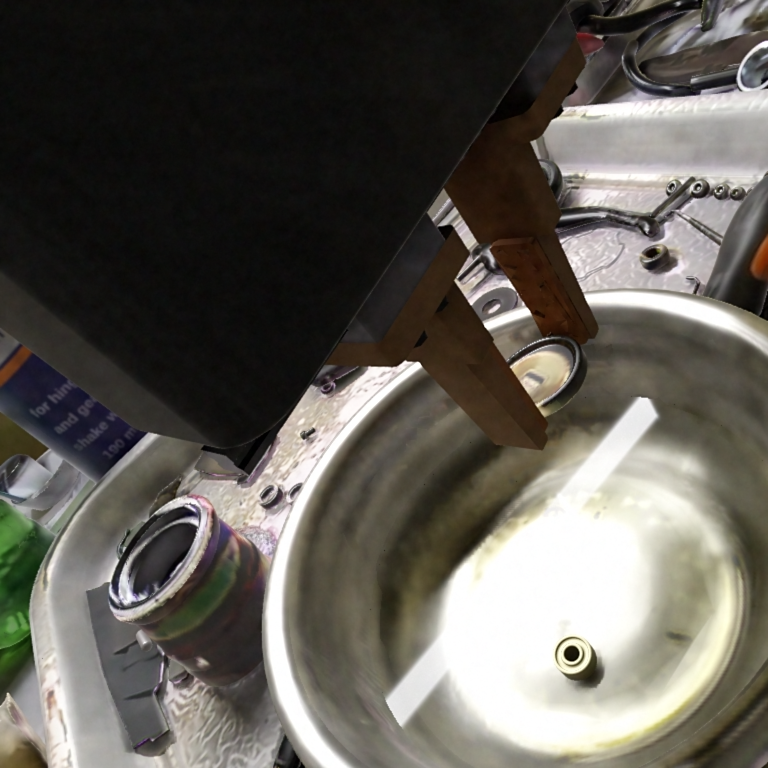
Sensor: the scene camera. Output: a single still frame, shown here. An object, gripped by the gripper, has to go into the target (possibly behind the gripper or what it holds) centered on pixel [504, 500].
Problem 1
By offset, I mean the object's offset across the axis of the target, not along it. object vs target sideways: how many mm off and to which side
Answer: 22.6 mm, right

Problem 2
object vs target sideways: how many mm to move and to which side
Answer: 22.6 mm, left

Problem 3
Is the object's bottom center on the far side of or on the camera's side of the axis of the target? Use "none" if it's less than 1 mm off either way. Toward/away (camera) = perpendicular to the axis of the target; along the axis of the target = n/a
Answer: Far side

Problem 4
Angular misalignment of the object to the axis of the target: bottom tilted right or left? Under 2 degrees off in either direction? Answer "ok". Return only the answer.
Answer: Right

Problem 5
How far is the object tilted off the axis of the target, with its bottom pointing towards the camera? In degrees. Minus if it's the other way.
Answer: 6

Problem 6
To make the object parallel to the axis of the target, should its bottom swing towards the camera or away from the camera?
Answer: Away

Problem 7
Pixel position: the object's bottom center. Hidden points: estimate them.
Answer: [538, 385]

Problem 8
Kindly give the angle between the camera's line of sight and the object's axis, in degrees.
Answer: 55 degrees

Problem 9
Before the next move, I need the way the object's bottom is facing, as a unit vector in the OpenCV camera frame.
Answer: [0.63, 0.63, 0.45]

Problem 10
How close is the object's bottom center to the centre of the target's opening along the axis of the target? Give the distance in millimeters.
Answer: 3.5 mm

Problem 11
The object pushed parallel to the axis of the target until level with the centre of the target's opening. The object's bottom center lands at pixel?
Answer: [543, 394]
